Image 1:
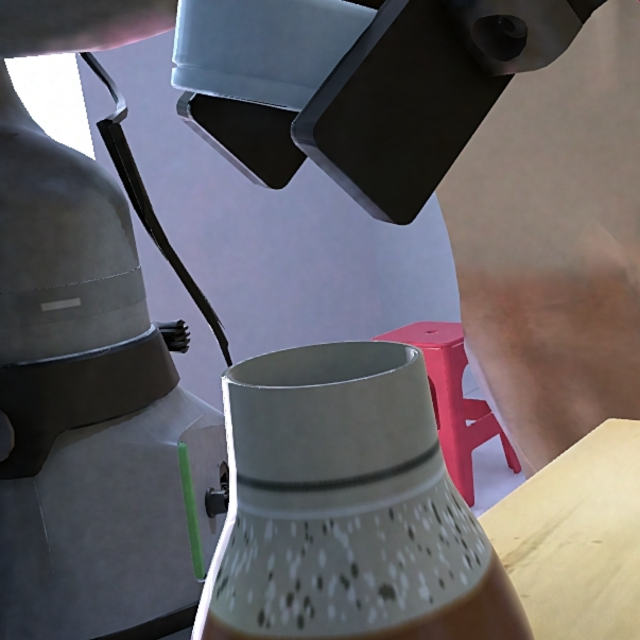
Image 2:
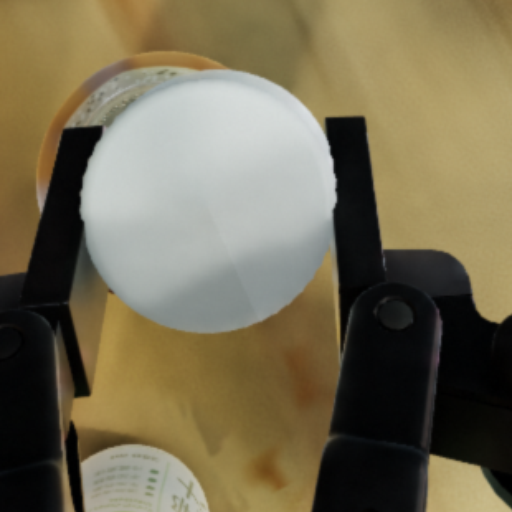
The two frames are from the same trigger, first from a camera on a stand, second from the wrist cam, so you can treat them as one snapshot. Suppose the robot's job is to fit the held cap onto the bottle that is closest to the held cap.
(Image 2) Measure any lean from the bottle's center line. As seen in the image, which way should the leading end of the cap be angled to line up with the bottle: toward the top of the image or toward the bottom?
bottom

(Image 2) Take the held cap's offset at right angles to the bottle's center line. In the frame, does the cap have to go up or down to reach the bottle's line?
It has to go up in the frame.

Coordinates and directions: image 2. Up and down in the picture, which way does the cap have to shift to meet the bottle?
Up

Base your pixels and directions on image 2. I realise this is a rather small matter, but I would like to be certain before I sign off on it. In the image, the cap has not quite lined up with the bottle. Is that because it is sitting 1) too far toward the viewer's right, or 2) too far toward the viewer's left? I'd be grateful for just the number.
1

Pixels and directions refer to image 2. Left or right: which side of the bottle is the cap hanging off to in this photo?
right

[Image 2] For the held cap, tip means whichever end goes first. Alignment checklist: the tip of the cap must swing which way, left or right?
left

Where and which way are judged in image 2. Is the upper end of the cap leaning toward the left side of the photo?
Yes
